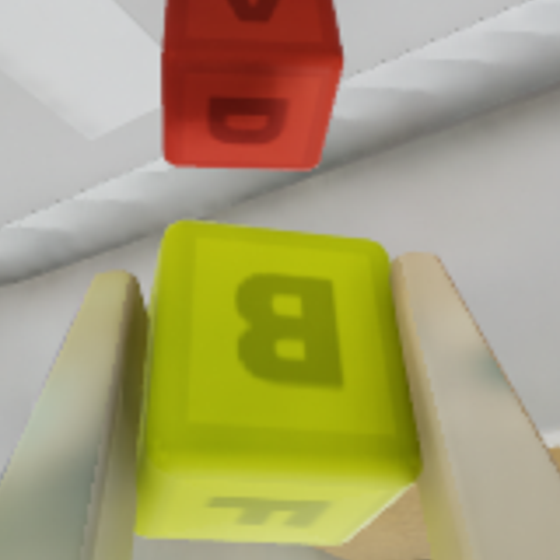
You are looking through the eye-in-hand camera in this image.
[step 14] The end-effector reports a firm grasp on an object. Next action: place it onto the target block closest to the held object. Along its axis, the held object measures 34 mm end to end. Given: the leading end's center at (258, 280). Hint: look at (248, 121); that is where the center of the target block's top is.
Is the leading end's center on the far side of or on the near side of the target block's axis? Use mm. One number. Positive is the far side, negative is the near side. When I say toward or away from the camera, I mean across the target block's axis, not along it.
0.9

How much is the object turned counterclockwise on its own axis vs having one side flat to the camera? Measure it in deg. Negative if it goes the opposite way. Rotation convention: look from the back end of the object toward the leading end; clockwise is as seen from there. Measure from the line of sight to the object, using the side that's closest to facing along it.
-13

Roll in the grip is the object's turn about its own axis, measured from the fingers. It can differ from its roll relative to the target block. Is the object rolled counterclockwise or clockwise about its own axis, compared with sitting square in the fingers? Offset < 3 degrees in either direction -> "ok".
clockwise

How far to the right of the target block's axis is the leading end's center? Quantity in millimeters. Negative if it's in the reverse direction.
0.5

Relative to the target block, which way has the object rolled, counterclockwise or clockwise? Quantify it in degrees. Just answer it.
6 degrees clockwise

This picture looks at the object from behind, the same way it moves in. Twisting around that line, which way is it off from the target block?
Clockwise.
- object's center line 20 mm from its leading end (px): (261, 403)
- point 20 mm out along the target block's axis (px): (251, 204)
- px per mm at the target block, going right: 5.1
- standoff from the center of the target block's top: 34.5 mm
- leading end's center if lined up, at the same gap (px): (255, 277)
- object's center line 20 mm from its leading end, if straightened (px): (263, 403)
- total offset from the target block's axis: 1.0 mm
